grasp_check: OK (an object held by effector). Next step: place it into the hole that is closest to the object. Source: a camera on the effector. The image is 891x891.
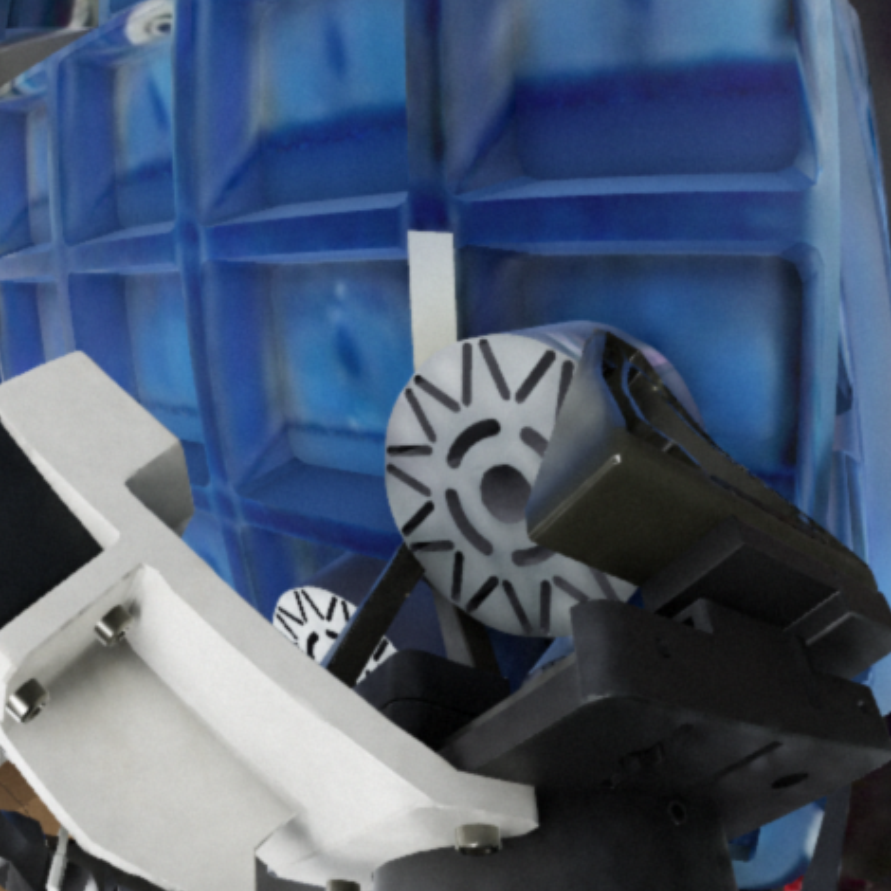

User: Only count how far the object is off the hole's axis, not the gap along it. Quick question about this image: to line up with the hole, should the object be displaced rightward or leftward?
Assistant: It should be displaced rightward.
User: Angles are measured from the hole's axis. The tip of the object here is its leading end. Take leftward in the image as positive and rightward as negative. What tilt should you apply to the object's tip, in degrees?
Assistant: 4°
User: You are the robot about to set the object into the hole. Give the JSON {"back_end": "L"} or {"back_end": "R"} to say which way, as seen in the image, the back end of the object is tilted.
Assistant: {"back_end": "L"}
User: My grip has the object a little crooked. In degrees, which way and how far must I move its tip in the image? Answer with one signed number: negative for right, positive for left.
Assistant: 4°
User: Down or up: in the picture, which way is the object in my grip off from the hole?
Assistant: down
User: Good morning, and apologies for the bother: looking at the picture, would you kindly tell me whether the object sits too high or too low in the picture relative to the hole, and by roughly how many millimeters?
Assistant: Too low, by 9.1 mm
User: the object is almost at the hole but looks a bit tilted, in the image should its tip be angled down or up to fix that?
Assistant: its tip should be angled up.
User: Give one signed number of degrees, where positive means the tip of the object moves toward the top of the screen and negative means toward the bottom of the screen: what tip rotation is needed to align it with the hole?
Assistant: 5
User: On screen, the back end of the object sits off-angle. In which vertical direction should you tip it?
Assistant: Down
